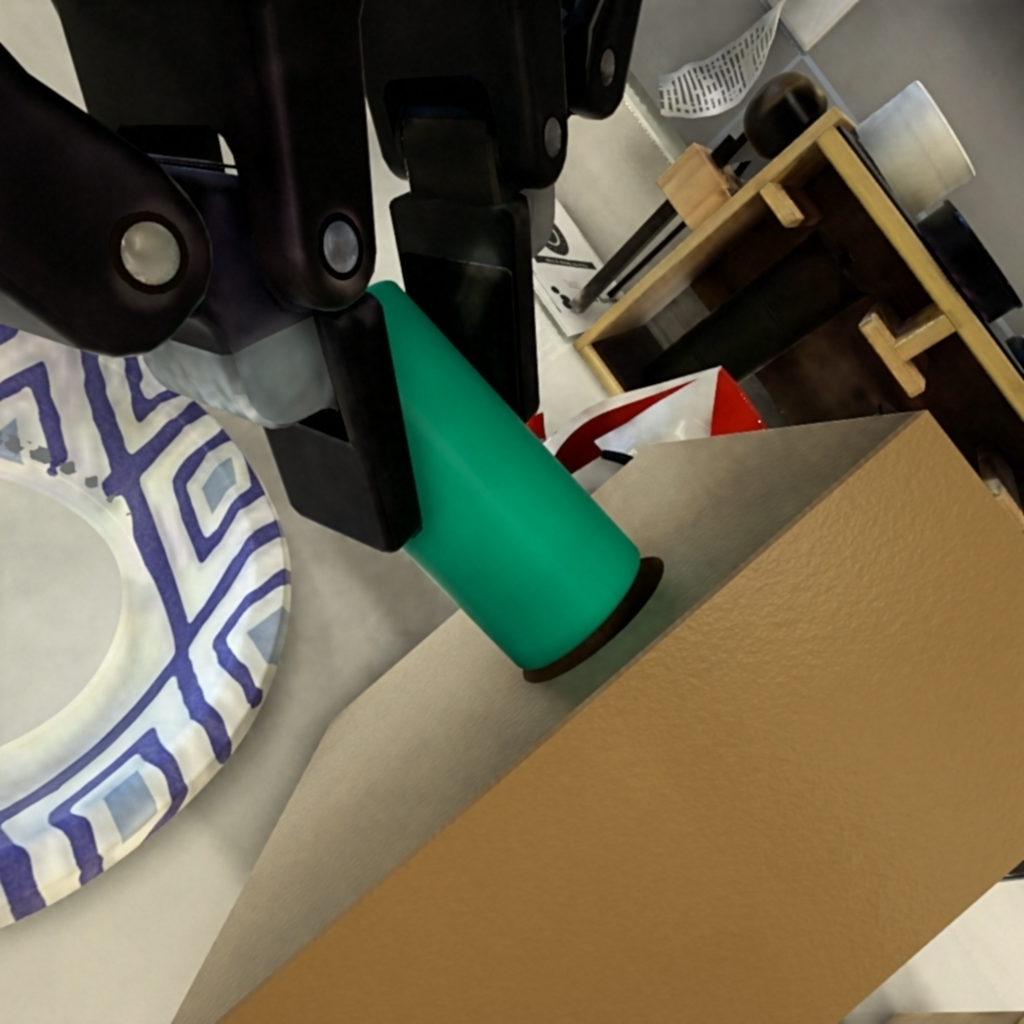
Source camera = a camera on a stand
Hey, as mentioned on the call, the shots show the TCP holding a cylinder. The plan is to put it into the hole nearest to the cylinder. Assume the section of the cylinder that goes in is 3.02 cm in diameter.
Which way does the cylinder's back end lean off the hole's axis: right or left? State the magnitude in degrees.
3° left
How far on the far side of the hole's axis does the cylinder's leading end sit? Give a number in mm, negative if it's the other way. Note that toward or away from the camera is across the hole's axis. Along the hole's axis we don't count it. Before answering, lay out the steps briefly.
Leading end at (577, 606), hole at (591, 616)
Gap along the axis ≈ 2.4 mm
Pushed straight in, it lands at (586, 616)
Its miss has a component of 3.5 px to the far side
Scale that way ≈ 1.66 px/mm
Offset = 3.5 / 1.66 = 2.1 mm
Answer: 2.1
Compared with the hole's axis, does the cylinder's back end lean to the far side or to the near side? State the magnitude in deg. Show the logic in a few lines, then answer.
If it were straight, the cylinder would be seen about 75° from end-on
It's seen about 72° from end-on
Its back end leans 75 - 72 = 3° to the near side, so its leading end points to the far side
Answer: 3° to the near side
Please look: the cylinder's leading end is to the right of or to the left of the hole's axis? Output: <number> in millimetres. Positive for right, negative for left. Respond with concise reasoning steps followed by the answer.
Leading end at (577, 606), hole at (591, 616)
Gap along the axis ≈ 2.4 mm
Pushed straight in, it lands at (586, 616)
Its miss has a component of 3.4 px left
Scale that way ≈ 5.68 px/mm
Offset = 3.4 / 5.68 = 0.6 mm
Answer: -0.6
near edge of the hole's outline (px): (611, 640)
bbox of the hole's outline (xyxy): [522, 556, 664, 682]
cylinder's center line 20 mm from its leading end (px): (499, 526)
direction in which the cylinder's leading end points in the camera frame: [0.69, 0.71, 0.15]
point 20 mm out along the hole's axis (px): (516, 530)
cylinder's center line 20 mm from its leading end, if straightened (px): (504, 521)
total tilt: 4°
